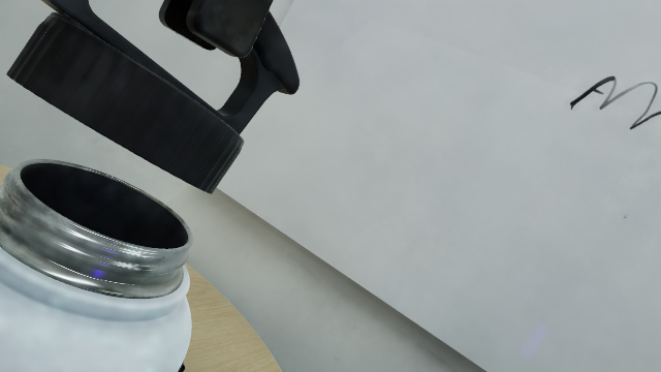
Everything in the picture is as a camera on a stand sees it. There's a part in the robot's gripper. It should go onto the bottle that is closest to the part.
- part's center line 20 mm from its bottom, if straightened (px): (147, 84)
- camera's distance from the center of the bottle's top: 16.9 cm
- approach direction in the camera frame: [-0.50, 0.86, 0.09]
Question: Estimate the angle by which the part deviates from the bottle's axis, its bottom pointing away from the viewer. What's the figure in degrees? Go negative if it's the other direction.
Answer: -10
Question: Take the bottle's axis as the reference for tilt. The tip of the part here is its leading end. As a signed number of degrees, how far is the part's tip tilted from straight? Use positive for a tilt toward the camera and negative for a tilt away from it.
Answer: +10°
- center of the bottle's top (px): (113, 202)
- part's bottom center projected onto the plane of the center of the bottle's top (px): (90, 191)
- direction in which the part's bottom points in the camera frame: [-0.51, 0.85, -0.10]
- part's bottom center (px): (117, 139)
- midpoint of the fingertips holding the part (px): (198, 39)
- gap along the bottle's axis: 19.1 mm
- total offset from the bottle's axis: 7.7 mm
